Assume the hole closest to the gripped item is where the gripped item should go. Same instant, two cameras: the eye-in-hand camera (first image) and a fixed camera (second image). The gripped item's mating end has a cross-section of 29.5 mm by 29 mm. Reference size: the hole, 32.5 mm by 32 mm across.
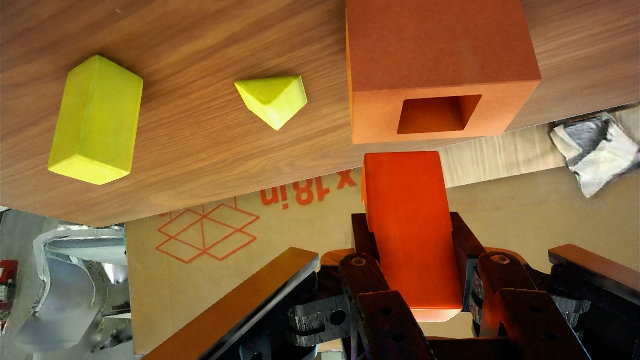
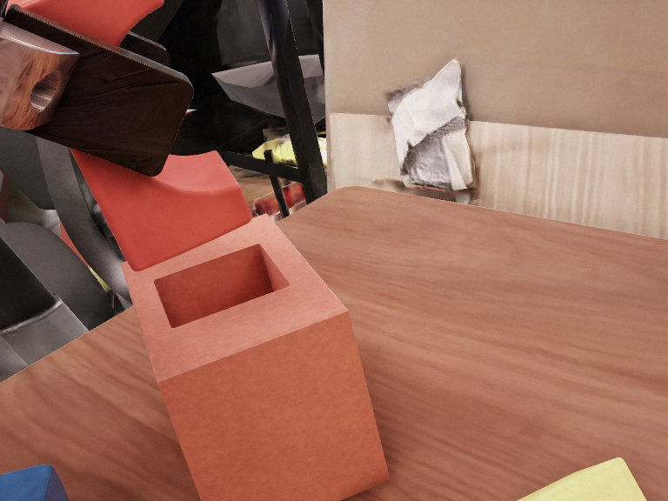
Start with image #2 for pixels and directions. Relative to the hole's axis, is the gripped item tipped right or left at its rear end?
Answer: Left
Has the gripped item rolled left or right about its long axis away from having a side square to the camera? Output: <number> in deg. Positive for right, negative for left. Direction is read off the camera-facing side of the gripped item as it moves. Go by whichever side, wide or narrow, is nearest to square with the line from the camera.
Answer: -0.5
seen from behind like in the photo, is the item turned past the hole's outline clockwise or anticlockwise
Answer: clockwise
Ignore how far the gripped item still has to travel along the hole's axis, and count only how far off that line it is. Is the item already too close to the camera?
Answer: Yes
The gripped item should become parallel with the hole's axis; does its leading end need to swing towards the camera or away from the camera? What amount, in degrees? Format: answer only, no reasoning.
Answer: Towards, 1.2°
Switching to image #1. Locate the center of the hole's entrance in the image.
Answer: [435, 116]
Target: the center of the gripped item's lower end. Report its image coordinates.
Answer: [396, 167]
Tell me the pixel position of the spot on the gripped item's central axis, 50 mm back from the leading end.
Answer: [410, 287]
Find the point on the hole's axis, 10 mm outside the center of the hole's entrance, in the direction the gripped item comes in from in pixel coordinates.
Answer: [438, 135]
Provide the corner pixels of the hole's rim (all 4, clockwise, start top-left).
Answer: [403, 99], [482, 94], [463, 130], [396, 134]
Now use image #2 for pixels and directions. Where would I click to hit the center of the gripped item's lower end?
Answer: [186, 226]
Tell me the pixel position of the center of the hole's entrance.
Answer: [218, 282]
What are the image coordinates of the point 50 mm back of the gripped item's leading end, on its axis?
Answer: [93, 23]
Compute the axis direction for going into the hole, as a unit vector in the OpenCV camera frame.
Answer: [0.22, 0.88, 0.42]
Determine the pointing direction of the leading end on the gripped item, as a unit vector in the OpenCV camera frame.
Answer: [0.31, 0.84, 0.45]
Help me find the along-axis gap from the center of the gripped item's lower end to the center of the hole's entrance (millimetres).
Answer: 26.2 mm
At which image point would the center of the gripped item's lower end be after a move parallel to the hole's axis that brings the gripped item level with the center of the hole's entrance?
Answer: [216, 321]
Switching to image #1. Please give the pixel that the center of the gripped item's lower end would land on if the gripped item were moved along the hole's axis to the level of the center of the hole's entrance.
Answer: [390, 113]
